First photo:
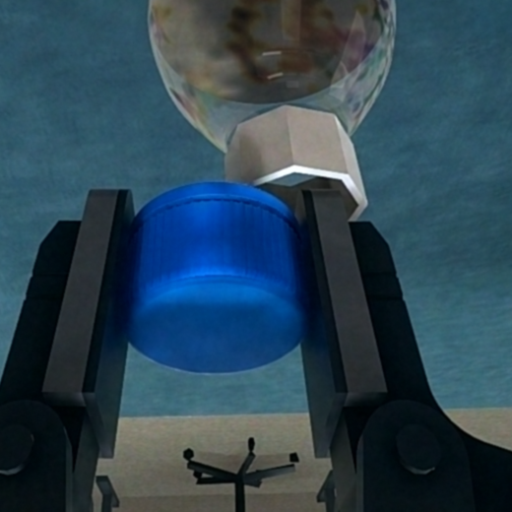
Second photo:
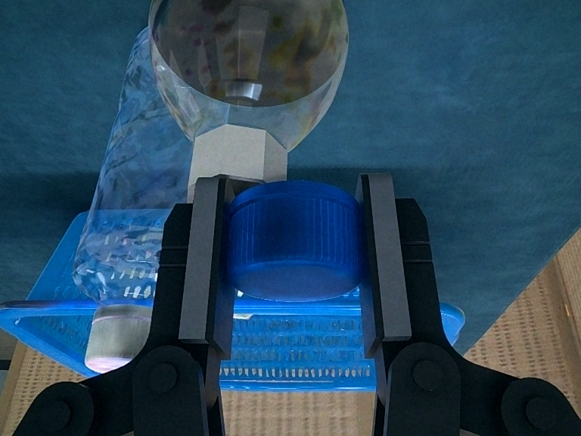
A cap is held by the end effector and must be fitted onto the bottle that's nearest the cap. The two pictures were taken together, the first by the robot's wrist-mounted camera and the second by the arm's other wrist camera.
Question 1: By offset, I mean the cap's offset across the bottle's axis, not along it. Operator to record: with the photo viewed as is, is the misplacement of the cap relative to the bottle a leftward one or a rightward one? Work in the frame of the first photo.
Leftward
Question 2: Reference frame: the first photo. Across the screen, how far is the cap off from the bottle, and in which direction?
15.0 mm to the left
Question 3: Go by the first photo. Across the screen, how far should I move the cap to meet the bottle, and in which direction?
15.0 mm to the right
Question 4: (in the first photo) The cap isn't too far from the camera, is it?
Yes, it is.
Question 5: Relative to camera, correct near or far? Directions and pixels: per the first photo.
Near
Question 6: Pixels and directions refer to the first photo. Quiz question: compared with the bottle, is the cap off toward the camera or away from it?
Away from it
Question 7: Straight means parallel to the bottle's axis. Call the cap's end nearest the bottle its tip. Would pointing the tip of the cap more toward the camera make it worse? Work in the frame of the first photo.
No
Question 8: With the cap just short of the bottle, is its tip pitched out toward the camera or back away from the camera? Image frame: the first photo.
Back away from the camera
